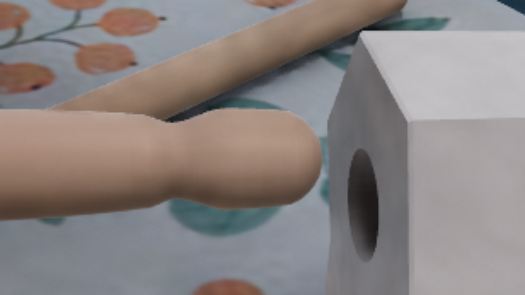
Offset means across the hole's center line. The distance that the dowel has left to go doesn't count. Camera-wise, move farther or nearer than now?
Farther
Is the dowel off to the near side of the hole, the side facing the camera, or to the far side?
near
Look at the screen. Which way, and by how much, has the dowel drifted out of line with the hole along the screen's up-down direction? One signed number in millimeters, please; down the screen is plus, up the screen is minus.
-8.0 mm
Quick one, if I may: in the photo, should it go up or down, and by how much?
Down, 8.0 mm
